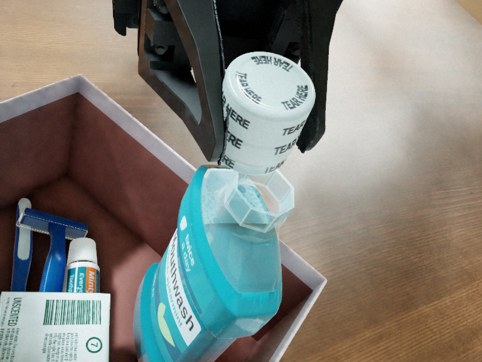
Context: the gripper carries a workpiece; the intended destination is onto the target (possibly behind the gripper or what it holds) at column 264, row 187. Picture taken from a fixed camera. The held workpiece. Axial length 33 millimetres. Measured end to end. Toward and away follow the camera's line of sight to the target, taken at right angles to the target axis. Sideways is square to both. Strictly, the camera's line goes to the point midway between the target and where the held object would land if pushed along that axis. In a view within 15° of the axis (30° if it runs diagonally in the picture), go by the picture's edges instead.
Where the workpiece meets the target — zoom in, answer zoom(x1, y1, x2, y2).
zoom(130, 30, 390, 290)
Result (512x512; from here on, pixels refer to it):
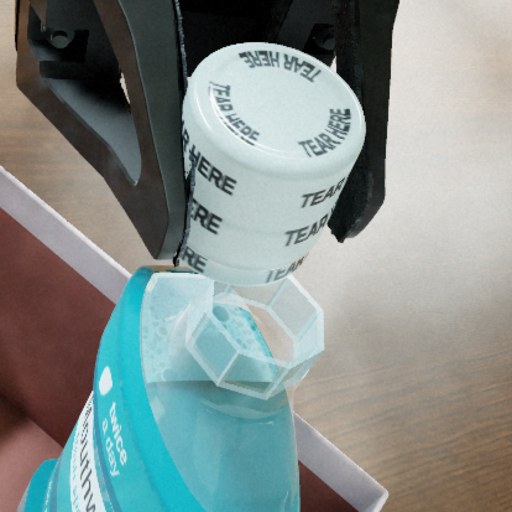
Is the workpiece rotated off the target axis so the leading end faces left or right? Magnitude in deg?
5 deg right
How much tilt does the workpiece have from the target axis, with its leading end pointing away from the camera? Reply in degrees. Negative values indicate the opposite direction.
+10
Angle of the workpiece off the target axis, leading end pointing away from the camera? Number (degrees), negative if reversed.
+10
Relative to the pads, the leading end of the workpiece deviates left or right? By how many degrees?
0 deg
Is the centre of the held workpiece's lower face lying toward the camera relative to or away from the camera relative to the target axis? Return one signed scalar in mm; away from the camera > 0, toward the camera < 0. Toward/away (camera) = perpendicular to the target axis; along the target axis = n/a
+9.8
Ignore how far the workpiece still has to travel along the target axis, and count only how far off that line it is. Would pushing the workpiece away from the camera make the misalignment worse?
Yes
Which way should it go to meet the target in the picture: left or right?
Right
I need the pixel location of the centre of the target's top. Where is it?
[265, 310]
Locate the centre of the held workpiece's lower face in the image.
[233, 222]
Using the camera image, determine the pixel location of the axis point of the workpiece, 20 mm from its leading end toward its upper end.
[260, 153]
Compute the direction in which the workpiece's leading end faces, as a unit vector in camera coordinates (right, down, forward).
[-0.23, 0.54, 0.81]
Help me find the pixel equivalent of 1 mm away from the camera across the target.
3.6
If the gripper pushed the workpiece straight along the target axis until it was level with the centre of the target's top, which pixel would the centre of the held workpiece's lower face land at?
[221, 244]
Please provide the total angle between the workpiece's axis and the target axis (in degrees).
11
